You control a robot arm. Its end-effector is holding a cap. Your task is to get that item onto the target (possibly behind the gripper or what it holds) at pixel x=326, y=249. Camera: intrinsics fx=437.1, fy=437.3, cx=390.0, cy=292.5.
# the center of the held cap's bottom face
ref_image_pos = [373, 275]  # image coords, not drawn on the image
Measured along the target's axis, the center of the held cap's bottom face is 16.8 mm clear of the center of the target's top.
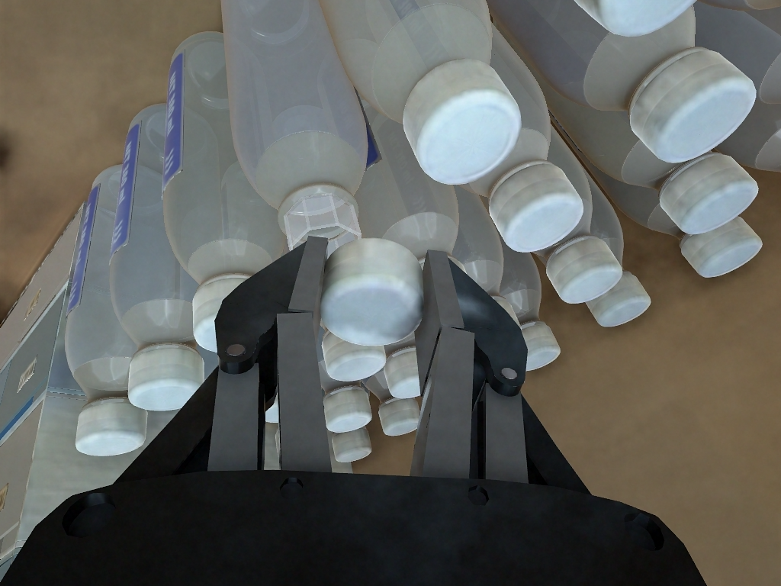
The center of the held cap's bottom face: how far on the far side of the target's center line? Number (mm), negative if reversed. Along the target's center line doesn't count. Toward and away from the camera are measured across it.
-1.9
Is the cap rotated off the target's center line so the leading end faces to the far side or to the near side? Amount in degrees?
far side, 11°
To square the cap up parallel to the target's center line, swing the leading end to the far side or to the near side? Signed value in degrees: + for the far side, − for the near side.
-11
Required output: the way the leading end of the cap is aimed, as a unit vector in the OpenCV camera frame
[0.00, -0.72, 0.69]
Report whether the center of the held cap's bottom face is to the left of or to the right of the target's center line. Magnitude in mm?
right, 13.0 mm
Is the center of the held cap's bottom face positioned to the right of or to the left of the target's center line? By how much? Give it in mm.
right, 13.0 mm
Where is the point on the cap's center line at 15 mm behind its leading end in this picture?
[371, 309]
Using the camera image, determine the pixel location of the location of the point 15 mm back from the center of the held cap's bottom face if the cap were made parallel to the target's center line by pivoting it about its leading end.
[383, 313]
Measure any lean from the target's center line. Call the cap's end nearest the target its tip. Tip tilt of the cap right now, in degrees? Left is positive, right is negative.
-13°
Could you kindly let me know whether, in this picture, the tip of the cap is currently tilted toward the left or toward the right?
The tip is tilted toward the right.
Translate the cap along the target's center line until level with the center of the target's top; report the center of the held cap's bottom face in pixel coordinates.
[362, 237]
